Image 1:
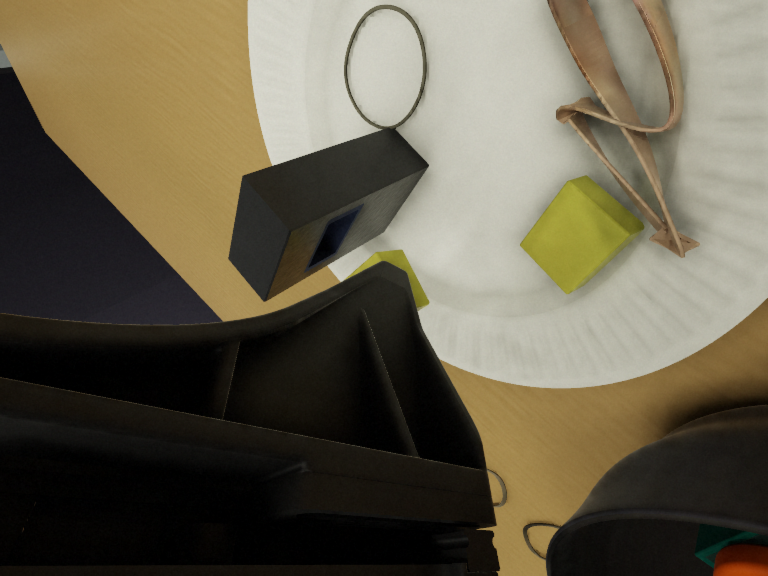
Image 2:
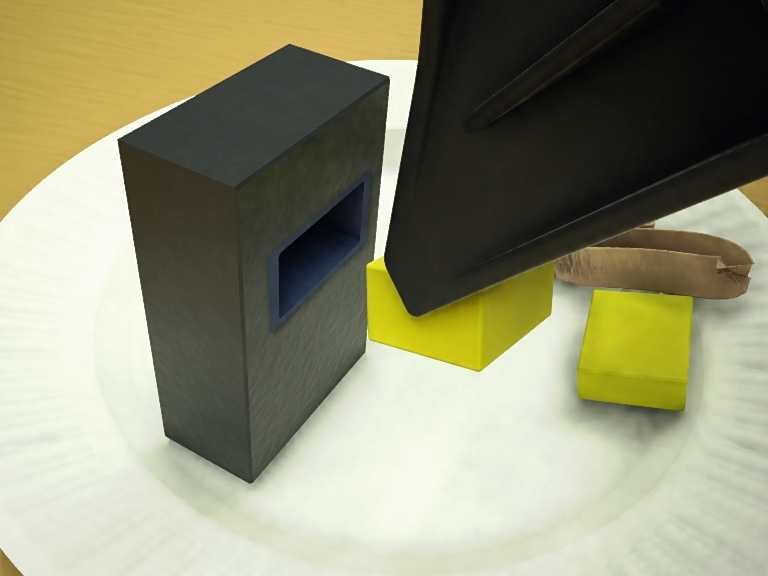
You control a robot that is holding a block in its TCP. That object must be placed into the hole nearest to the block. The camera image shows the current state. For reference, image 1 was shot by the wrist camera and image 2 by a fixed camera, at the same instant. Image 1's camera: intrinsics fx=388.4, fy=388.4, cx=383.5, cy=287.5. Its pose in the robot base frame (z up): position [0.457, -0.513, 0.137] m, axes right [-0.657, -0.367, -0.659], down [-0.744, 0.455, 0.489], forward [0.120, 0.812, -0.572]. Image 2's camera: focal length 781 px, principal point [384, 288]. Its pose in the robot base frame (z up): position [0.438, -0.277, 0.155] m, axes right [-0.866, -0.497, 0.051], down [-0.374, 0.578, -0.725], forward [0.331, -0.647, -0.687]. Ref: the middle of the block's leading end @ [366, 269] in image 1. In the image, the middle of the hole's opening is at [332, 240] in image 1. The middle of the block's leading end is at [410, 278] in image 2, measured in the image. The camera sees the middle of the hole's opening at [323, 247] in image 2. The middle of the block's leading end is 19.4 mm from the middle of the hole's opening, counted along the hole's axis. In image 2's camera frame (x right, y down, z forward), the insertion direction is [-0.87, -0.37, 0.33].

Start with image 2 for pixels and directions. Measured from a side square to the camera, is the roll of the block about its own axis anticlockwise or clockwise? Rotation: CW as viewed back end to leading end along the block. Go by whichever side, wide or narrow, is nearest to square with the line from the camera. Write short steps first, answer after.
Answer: Across its leading end, its midline runs from [410, 241] to [410, 314]
Square to the camera, that would run from [419, 240] to [401, 316]
So it's rolled about 25° anticlockwise
So: anticlockwise
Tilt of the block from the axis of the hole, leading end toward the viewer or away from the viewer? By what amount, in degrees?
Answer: away, 14°
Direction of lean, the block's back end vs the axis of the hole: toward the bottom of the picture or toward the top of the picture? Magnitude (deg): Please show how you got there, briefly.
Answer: Leading end at [410, 278]
20 mm back along its center line: [497, 298]
If it were straight, that would be at [499, 316]
The difference has a component of 15.2 px toward the top of the picture
At about 5.17 px/mm, that's 15.2 / 5.17 = 2.9 mm
Its back end leans asin(2.9 / 20) = 8° that way, so its leading end points toward the bottom of the picture
So: up, 8°
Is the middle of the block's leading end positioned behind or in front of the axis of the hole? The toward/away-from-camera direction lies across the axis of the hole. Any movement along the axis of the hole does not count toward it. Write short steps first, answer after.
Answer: Image 2: leading end at [410, 278], hole at [323, 247]
Image 1: leading end at [366, 269], hole at [332, 240]
Let g be the gap along the axis, d the offset away from image 2's camera, and s the offset downward in image 2
s ≈ -1.1 mm
In image 2 it looks 18.8 mm out along the axis: 0.91 g + 0.42 d = 18.8
In image 1 it looks 2.5 mm across the axis (right is positive): 0.98 d + 0.18 s = 2.5
Solving: g = 19.4 mm, d = 2.8 mm
So: behind
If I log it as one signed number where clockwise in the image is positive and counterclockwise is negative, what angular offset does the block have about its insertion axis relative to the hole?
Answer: 13°
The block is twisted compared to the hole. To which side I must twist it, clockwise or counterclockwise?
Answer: Counterclockwise
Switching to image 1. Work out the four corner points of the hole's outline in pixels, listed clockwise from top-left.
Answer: [329, 224], [359, 209], [335, 252], [307, 268]
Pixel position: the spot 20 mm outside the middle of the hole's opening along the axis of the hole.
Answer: [363, 275]
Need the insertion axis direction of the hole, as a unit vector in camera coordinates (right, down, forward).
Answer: [-0.66, -0.74, 0.12]
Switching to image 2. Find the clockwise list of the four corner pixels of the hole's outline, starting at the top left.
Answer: [278, 254], [364, 180], [359, 242], [279, 320]
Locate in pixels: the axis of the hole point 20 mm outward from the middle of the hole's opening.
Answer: [406, 283]
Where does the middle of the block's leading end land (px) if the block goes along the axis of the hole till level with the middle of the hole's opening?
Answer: [330, 245]
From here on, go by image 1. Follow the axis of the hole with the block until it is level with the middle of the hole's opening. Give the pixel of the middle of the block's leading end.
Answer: [336, 235]
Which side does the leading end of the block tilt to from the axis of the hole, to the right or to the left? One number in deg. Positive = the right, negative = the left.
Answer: 15
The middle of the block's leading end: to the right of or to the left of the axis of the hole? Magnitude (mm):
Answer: right, 2.5 mm
